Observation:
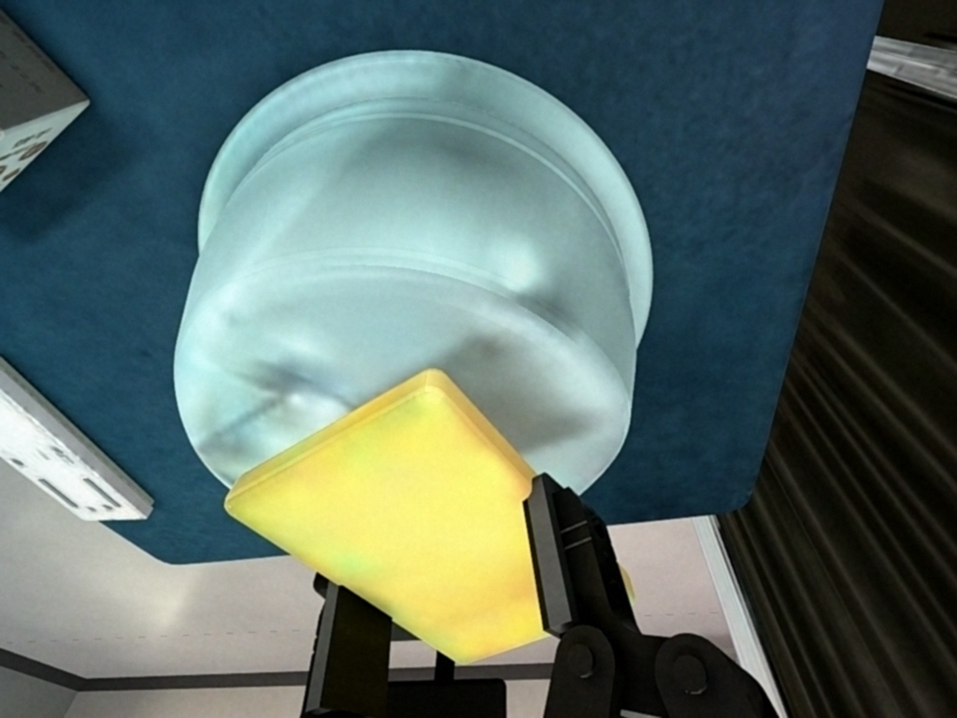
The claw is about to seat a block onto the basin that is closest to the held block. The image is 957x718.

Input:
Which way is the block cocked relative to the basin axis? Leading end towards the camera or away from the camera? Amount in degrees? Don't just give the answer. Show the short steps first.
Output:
If it were straight, the block would be seen about 62° from end-on
It's seen about 53° from end-on
Its rear end leans 62 - 53 = 9° towards the camera, so its leading end points away from the camera
Final answer: Away, 9°
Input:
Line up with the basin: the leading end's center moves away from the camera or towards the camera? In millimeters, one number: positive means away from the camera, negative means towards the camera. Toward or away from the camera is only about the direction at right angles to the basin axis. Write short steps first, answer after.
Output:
Leading end at (449, 527), basin at (401, 459)
Gap along the axis ≈ 43.8 mm
Pushed straight on, it lands at (459, 418)
Its miss has a component of 47.7 px towards the camera
Scale that way ≈ 1.56 px/mm
Offset = 47.7 / 1.56 = 30.6 mm
Final answer: 30.6
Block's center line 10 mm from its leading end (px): (447, 557)
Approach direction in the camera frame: [0.04, -0.66, 0.75]
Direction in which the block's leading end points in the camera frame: [0.02, -0.54, 0.84]
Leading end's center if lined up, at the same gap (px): (380, 563)
